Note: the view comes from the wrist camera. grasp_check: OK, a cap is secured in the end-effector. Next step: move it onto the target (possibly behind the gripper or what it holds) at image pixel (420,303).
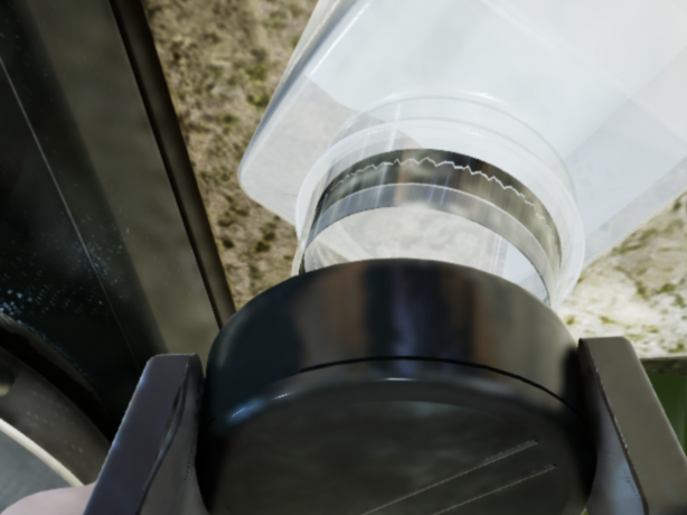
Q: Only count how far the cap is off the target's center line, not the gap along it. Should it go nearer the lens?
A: No
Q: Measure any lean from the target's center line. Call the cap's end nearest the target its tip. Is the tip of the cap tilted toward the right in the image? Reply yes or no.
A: no
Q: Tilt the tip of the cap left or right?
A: Right
